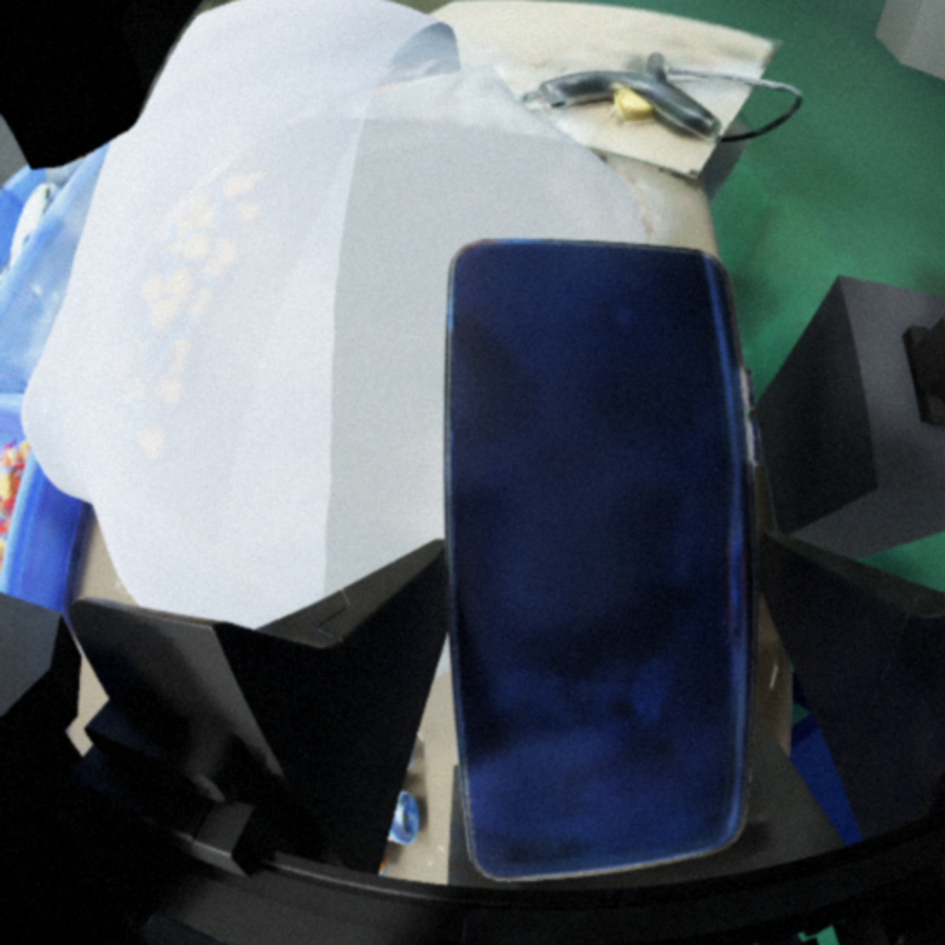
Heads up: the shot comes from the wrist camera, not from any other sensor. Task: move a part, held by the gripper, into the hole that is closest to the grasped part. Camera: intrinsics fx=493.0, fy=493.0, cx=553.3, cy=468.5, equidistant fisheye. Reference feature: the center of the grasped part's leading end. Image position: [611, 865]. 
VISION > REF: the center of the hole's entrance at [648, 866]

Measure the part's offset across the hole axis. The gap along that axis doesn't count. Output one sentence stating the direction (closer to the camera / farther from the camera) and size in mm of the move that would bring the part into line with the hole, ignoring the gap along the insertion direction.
Move it 2.2 mm farther from the camera.

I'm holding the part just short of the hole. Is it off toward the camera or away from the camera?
It's off toward the camera.

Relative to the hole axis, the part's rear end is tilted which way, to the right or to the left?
right

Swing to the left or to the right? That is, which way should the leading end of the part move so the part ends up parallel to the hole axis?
right

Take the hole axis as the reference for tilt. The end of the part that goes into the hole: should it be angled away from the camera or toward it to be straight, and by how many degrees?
Away from the camera, 22.1°

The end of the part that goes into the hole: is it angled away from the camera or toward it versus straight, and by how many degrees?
Toward the camera, 22.1°

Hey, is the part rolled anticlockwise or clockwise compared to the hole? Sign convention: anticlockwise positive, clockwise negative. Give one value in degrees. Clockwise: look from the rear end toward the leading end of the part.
1.5

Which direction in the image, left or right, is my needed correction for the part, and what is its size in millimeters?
Right, 9.4 mm
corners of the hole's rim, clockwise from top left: [511, 872], [767, 810], [784, 842], [513, 909]
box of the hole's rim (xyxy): [511, 810, 784, 909]
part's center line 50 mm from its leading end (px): [612, 696]
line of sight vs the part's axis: 50.3°
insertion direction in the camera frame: [0.16, 0.95, 0.26]
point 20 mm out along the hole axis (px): [646, 831]
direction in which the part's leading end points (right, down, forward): [0.03, 0.99, -0.11]
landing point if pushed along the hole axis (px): [614, 877]
